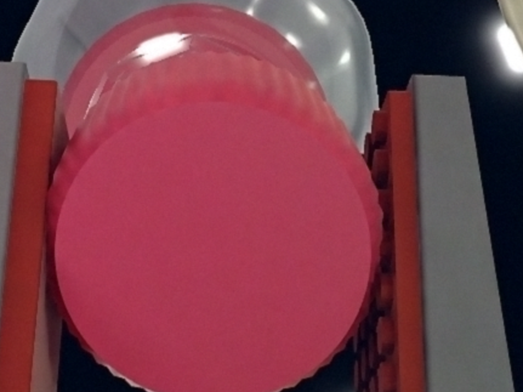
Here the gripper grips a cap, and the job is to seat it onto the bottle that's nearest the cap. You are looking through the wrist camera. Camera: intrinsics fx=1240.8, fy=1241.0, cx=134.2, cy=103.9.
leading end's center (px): (210, 203)
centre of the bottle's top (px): (191, 160)
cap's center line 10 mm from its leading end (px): (211, 234)
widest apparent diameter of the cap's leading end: 309 px
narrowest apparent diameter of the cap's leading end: 296 px
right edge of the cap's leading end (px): (367, 205)
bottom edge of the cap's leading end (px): (210, 348)
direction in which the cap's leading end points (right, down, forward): [0.06, -0.20, 0.98]
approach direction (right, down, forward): [0.05, -0.08, 1.00]
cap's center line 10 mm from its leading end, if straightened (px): (212, 220)
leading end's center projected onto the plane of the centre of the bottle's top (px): (210, 198)
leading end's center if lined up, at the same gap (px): (191, 165)

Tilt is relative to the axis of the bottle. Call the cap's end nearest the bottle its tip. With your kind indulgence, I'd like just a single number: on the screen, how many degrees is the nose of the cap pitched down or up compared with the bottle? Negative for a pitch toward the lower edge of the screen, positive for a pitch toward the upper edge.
+7°

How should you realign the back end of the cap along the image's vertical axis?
Tilt it up

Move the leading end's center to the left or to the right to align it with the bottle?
left

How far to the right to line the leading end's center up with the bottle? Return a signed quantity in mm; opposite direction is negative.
-2

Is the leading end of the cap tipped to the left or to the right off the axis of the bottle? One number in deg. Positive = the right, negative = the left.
0

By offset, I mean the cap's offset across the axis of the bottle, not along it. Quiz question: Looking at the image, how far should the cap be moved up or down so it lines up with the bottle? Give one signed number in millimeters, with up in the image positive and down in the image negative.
+4 mm

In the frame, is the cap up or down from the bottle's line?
It's down from the line in the frame.
